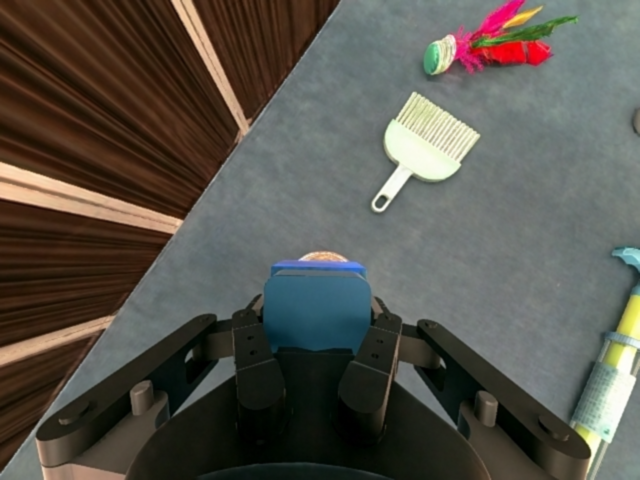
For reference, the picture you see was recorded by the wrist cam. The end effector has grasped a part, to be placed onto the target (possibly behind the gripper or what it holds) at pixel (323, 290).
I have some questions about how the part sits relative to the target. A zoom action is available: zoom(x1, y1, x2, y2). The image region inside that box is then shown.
zoom(220, 210, 390, 380)
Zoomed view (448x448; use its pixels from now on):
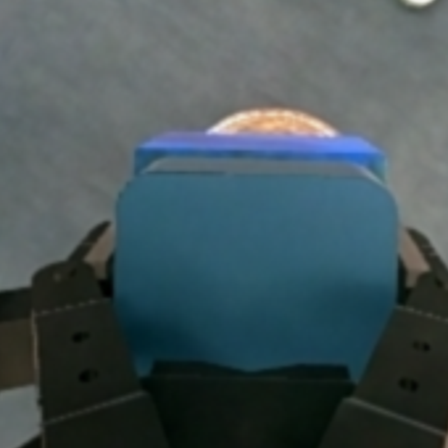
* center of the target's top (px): (271, 211)
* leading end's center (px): (260, 232)
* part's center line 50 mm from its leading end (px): (255, 300)
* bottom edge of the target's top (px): (272, 320)
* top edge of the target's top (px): (271, 107)
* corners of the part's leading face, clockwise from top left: (164, 131), (361, 136), (356, 333), (160, 326)
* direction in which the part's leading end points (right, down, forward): [0.02, 0.00, 1.00]
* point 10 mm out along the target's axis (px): (272, 214)
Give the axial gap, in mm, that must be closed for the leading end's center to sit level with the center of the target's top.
Can't tell exactly when looking along the axis: about 37 to 60 mm. A look from the side would help.
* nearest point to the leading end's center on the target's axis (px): (272, 228)
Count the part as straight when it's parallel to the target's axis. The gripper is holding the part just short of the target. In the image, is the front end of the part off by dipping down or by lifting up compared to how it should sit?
up
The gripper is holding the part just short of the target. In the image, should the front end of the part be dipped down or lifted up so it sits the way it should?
down
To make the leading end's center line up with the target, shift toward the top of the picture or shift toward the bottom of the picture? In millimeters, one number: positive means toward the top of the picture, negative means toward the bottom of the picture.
+1.1
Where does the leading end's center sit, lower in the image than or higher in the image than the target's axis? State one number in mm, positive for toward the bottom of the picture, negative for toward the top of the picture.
+1.1
